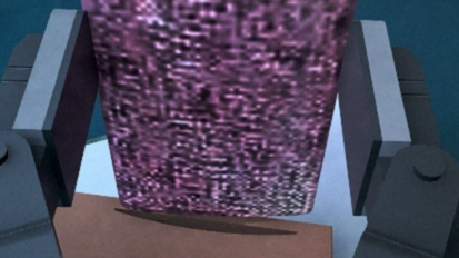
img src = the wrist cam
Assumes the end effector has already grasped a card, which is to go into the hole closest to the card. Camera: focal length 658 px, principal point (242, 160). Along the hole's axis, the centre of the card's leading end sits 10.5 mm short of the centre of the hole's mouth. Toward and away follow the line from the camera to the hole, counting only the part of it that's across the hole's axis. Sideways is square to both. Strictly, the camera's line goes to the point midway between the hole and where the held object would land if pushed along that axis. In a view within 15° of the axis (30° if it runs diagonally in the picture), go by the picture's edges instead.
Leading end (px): (216, 213)
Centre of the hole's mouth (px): (208, 225)
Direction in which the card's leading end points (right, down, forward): [-0.04, 0.62, 0.78]
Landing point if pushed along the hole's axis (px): (209, 225)
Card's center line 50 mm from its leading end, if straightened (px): (258, 134)
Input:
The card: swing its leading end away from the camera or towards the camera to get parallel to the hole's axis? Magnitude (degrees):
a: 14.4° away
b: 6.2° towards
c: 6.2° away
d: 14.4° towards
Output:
c
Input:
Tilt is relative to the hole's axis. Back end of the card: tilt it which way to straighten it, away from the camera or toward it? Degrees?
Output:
Toward the camera, 6.2°
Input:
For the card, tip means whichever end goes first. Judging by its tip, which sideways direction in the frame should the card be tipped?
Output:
Left
